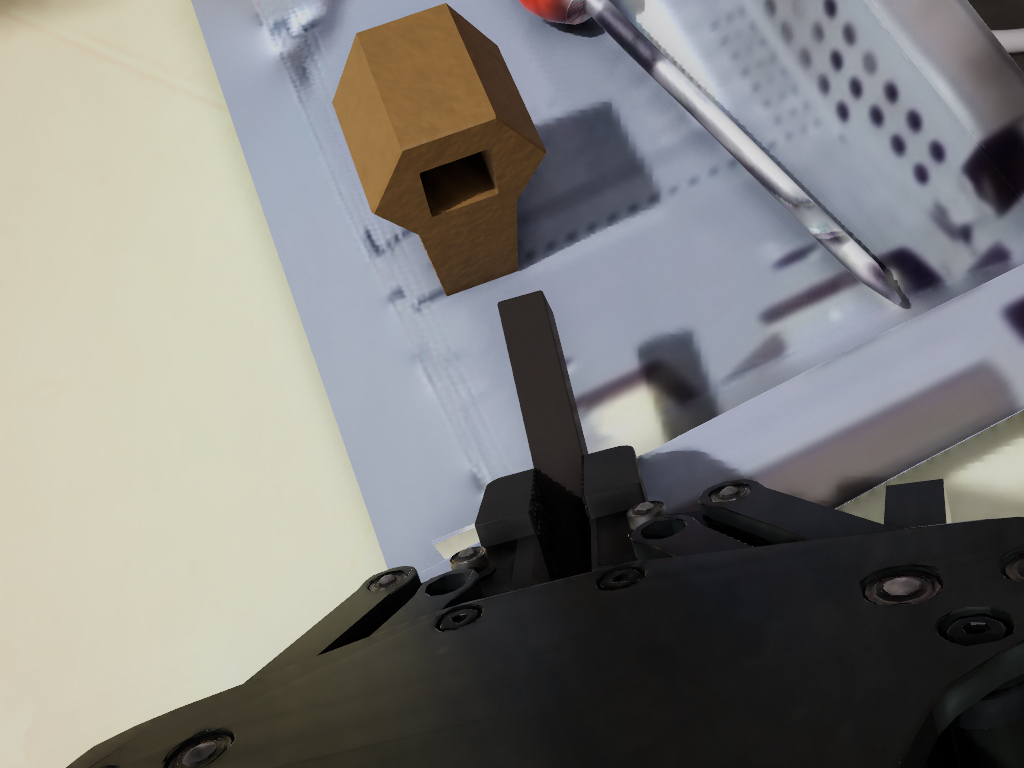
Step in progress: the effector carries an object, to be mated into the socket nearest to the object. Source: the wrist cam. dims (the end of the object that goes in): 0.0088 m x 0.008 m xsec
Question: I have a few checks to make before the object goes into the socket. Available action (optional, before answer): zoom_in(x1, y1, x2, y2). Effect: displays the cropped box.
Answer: zoom_in(200, 0, 700, 500)
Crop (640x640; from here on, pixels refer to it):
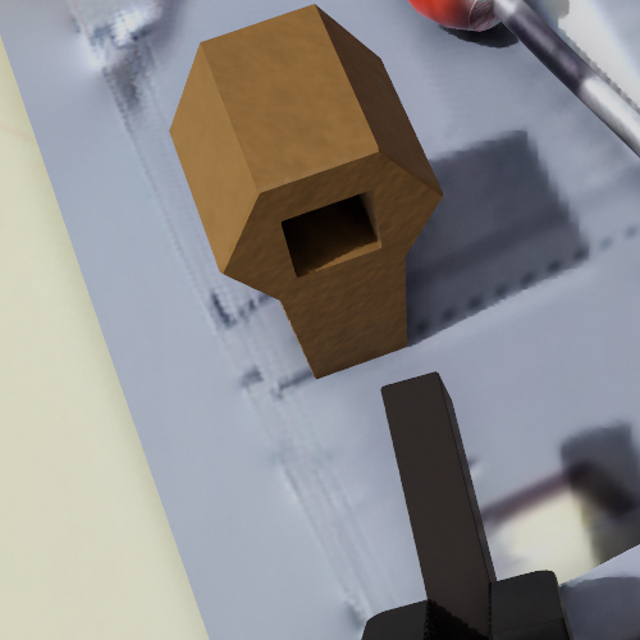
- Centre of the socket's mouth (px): (333, 235)
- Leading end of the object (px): (416, 392)
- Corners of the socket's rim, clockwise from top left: (280, 221), (372, 189), (382, 248), (296, 278)
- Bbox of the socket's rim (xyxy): [280, 189, 382, 278]
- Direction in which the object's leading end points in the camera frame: [-0.19, -0.90, 0.39]
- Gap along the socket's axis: 28.7 mm
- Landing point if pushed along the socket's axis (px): (344, 220)

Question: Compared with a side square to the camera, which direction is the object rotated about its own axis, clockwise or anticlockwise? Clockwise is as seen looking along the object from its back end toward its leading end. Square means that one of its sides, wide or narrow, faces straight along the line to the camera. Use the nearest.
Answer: Anticlockwise

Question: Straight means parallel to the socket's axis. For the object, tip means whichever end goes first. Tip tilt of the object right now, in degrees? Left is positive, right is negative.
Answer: -9°

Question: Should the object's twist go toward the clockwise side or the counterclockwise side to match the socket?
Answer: clockwise

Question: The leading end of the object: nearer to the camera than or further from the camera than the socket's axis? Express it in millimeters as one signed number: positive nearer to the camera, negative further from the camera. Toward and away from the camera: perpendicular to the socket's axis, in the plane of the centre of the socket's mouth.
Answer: +2.2
